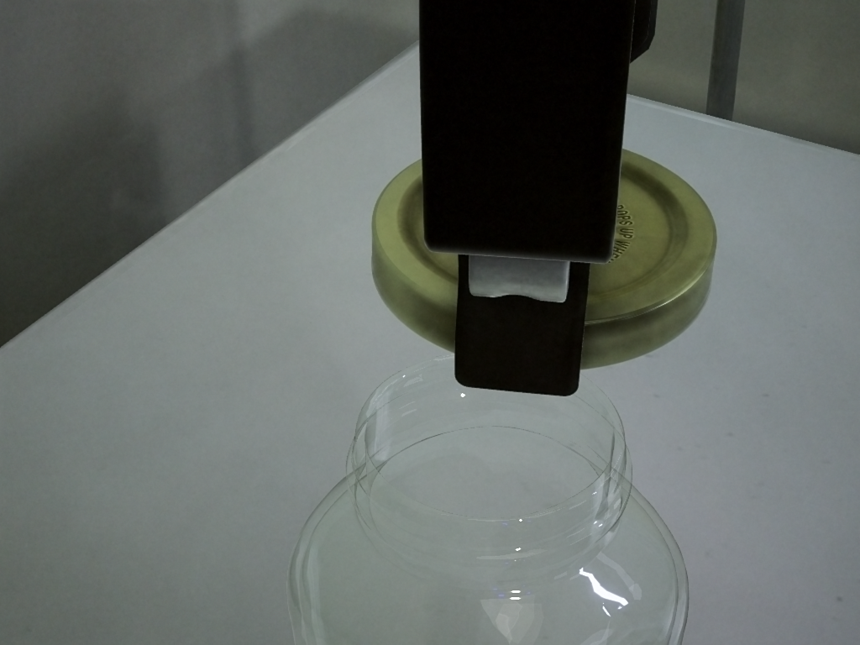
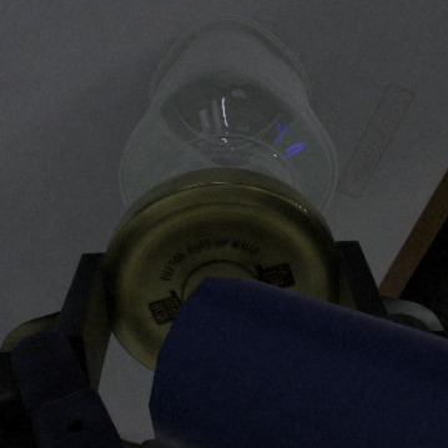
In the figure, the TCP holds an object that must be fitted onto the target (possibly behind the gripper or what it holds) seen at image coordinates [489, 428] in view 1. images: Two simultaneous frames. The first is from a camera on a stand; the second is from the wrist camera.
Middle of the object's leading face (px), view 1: (540,266)
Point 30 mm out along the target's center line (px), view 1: (491,313)
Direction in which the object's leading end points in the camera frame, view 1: [-0.01, 0.80, 0.61]
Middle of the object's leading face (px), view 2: (222,272)
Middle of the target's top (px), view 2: (225,228)
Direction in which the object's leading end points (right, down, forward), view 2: [-0.03, -0.39, 0.92]
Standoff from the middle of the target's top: 42.1 mm
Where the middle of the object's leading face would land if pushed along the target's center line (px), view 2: (223,204)
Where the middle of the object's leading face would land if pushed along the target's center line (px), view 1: (534,432)
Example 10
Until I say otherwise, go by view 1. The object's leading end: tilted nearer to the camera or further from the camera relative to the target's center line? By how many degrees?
Further, 1.1°
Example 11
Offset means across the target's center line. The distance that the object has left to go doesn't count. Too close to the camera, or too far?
Too close.
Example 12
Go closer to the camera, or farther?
Farther.
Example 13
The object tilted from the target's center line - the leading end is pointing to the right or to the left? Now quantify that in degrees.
Left, 1.2°
